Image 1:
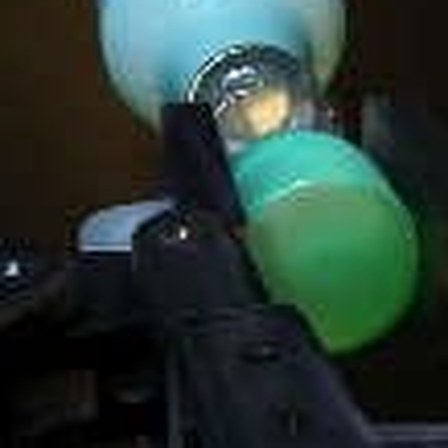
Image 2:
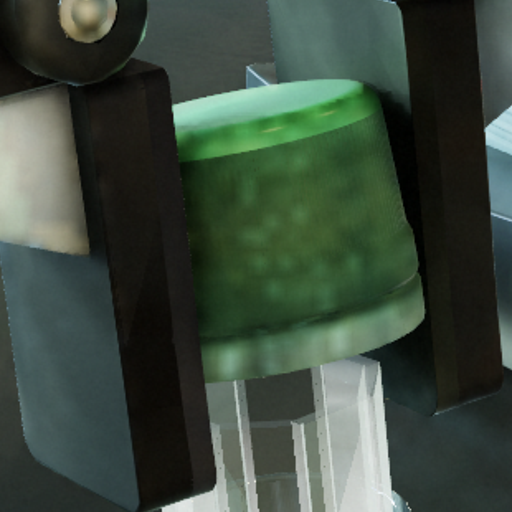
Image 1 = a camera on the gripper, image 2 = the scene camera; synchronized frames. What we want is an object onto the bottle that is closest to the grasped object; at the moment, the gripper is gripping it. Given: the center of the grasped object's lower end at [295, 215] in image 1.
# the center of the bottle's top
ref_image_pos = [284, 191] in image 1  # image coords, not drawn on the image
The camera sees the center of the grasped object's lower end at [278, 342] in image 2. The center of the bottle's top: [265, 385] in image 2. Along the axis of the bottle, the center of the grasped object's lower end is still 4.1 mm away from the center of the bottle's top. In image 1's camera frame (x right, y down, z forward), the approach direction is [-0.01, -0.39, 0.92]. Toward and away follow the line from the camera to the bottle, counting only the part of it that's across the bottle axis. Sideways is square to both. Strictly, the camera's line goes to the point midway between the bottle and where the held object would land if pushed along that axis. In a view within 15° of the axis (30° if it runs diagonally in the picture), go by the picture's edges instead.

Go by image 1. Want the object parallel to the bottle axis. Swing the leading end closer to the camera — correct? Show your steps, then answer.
If it were straight, the object would be seen about 31° from end-on
It's seen about 22° from end-on
Its tail end leans 31 - 22 = 9° closer to the camera, so its leading end points farther from the camera
Answer: yes
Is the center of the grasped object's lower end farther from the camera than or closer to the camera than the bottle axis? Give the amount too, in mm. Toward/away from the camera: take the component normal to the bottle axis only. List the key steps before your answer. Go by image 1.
Image 1: leading end at [295, 215], bottle at [284, 191]
Image 2: leading end at [278, 342], bottle at [265, 385]
Let g be the gap along the axis, d the offset away from image 1's camera, and s the offset to the right in image 1
s ≈ 0.2 mm
In image 1 it looks 3.6 mm out along the axis: 0.49 g + 0.87 d = 3.6
In image 2 it looks 3.5 mm out along the axis: 0.93 g - 0.23 d + 0.28 s = 3.5
Solving: g = 4.1 mm, d = 1.8 mm
Answer: farther, 1.8 mm
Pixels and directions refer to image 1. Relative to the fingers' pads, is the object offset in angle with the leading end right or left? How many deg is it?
0°
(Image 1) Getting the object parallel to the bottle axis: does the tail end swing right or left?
left
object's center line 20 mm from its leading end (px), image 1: [326, 267]
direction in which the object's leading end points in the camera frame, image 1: [0.00, -0.23, 0.97]
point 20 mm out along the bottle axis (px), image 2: [241, 165]
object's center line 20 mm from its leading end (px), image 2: [234, 114]
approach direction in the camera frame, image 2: [0.11, 0.92, 0.37]
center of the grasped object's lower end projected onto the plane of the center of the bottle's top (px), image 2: [283, 387]
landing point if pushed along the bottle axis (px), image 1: [289, 201]
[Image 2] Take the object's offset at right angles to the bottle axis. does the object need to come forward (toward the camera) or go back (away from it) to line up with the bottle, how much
back, 1.0 mm
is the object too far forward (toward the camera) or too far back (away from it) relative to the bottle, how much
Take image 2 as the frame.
too far forward, 1.0 mm
